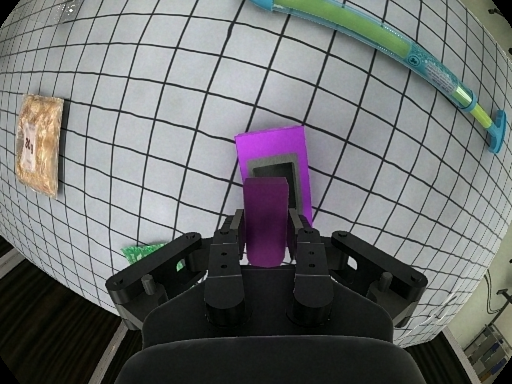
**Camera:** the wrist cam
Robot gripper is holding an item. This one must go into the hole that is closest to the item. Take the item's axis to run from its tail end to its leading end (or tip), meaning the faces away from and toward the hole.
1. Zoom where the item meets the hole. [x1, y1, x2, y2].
[190, 130, 360, 300]
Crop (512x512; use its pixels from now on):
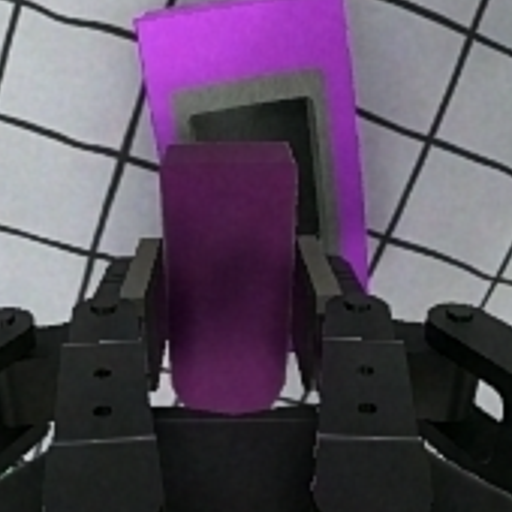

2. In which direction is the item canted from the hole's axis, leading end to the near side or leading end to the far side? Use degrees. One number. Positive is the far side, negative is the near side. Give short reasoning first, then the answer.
Leading end at (227, 254)
30 mm back along its center line: (228, 312)
If it were straight, that would be at (229, 311)
The difference has a component of 1.8 px to the far side
At about 3.87 px/mm, that's 1.8 / 3.87 = 0.5 mm
Its tail end leans asin(0.5 / 30) = 1° that way, so its leading end points to the near side
=> -1

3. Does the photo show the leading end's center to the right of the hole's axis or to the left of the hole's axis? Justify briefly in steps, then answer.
Leading end at (227, 254), hole at (265, 220)
Gap along the axis ≈ 6.9 mm
Pushed straight in, it lands at (226, 243)
Its miss has a component of 41.8 px left
Scale that way ≈ 3.66 px/mm
Offset = 41.8 / 3.66 = 11.4 mm
=> Left

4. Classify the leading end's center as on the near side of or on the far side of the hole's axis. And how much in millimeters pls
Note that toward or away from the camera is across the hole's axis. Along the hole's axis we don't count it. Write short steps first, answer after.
Leading end at (227, 254), hole at (265, 220)
Gap along the axis ≈ 6.9 mm
Pushed straight in, it lands at (226, 243)
Its miss has a component of 18.6 px to the far side
Scale that way ≈ 3.36 px/mm
Offset = 18.6 / 3.36 = 5.5 mm
=> 5.5 mm to the far side

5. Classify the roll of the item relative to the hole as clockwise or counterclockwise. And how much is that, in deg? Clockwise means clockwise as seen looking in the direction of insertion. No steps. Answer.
8 deg clockwise

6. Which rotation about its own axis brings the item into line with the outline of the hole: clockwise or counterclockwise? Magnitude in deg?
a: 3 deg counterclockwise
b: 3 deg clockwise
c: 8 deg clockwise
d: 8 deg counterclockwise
d

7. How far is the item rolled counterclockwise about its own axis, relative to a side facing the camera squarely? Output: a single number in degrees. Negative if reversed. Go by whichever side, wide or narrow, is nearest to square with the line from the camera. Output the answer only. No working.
-1

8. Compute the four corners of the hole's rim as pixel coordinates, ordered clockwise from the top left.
(186, 113), (313, 95), (334, 313), (222, 329)

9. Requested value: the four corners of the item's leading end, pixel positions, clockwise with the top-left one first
(164, 141), (289, 140), (280, 350), (172, 350)

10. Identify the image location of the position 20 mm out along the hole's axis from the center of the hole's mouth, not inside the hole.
(272, 251)

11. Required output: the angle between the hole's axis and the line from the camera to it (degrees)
22

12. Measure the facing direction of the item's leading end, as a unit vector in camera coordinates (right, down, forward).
[0.03, -0.34, 0.94]
